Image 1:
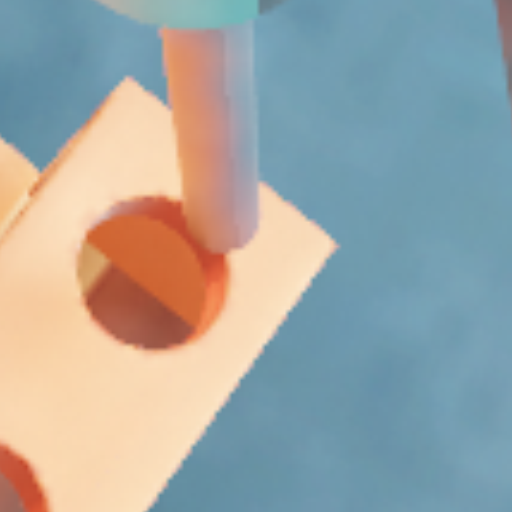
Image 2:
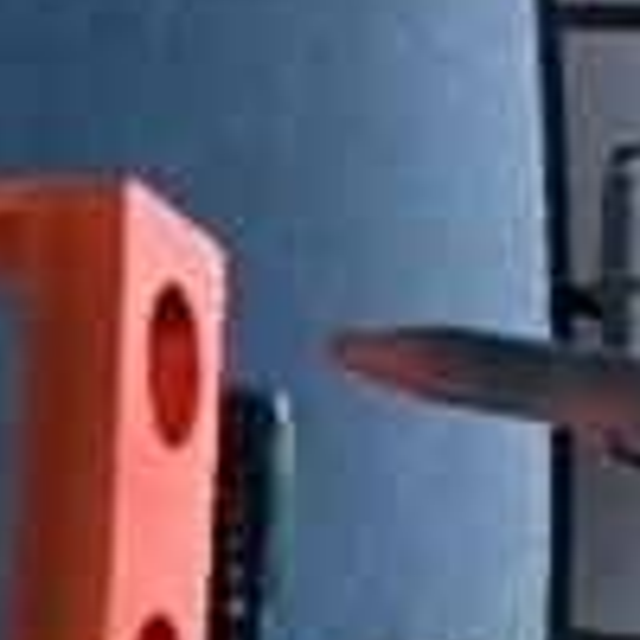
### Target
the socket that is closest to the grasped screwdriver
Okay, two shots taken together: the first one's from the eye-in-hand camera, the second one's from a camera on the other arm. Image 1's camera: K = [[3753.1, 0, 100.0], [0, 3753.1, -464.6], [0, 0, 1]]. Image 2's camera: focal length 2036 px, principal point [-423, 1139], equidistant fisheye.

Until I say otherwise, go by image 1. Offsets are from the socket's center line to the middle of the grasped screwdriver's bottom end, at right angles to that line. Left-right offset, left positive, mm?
-3 mm

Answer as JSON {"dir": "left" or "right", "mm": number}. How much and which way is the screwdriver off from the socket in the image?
{"dir": "right", "mm": 3}

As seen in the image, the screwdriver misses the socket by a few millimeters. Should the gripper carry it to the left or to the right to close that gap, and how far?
To the left, 3 mm

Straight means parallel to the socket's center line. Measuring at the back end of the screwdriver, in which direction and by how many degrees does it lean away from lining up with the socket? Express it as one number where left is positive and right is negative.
+15°
